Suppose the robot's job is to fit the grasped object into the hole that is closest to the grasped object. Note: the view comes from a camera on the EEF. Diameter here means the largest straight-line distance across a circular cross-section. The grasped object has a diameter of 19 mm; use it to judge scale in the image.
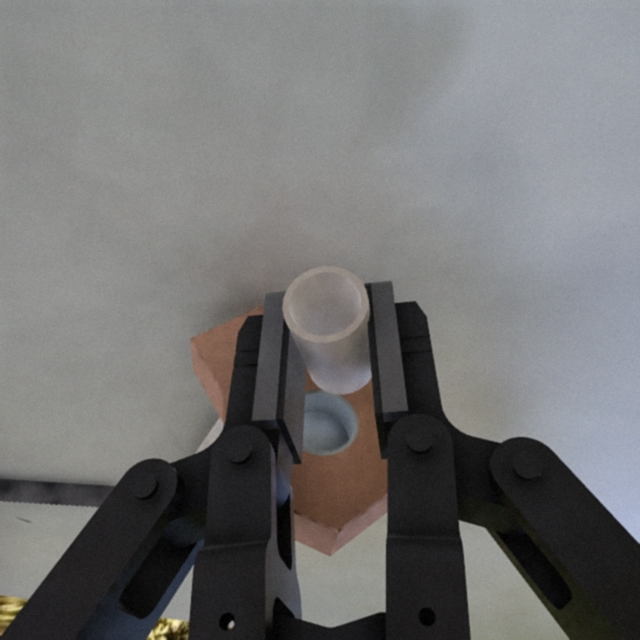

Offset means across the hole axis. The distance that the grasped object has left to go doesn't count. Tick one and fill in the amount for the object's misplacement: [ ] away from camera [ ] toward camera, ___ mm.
Away from camera, 4.0 mm
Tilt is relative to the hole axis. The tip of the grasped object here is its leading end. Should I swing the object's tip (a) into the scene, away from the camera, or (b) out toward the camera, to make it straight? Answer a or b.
b
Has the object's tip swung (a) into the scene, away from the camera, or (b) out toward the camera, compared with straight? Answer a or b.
a
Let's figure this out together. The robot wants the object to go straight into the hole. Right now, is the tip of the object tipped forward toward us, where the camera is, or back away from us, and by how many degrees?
Back away from us, 18 degrees.
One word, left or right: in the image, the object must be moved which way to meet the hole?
left
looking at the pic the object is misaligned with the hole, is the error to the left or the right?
to the right
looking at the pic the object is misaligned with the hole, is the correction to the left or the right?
to the left
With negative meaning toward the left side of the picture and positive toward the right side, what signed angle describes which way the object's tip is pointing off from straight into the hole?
+11°
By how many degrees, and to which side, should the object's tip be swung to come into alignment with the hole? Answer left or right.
11 degrees, left
